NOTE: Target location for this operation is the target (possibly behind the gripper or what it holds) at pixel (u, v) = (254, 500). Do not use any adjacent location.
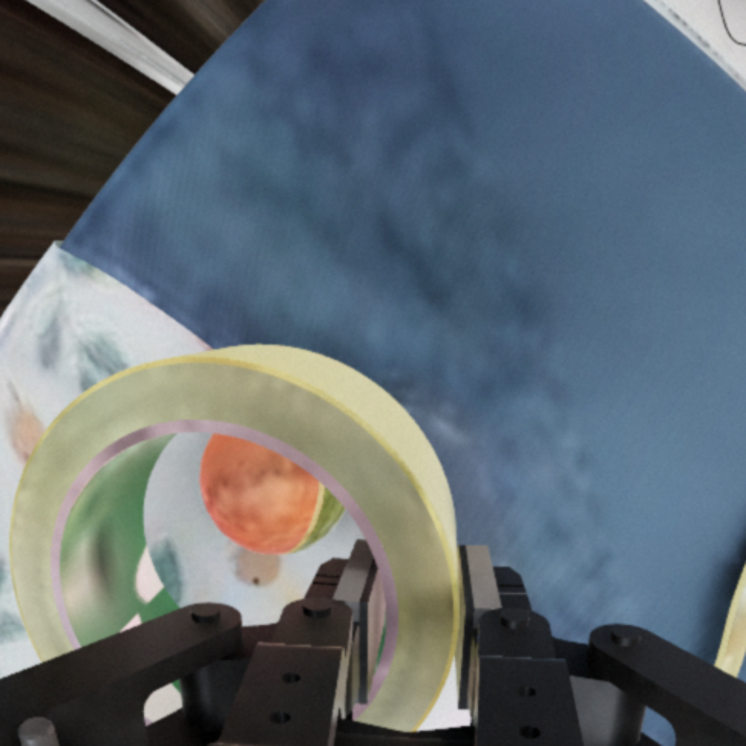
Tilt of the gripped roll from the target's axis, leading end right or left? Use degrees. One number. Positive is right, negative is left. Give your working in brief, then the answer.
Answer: Leading end at (266, 535)
30 mm back along its center line: (234, 576)
If it were straight, that would be at (233, 579)
The difference has a component of 0.7 px right
At about 4.03 px/mm, that's 0.7 / 4.03 = 0.2 mm
Its tail end leans asin(0.2 / 30) = 0° that way
=> 0

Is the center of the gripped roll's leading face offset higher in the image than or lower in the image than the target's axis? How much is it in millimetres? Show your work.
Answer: Leading end at (266, 535), target at (254, 500)
Gap along the axis ≈ 10.3 mm
Pushed straight on, it lands at (275, 523)
Its miss has a component of 22.6 px toward the bottom of the picture
Scale that way ≈ 3.31 px/mm
Offset = 22.6 / 3.31 = 6.8 mm
=> Lower, 6.8 mm

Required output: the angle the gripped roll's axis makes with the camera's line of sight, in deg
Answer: 24°

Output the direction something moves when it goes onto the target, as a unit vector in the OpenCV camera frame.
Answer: [0.02, -0.20, 0.98]

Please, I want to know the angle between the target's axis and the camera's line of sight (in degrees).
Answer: 24°

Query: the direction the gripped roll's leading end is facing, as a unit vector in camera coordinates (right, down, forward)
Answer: [0.01, -0.18, 0.98]

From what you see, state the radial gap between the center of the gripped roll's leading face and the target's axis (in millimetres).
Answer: 9.0 mm
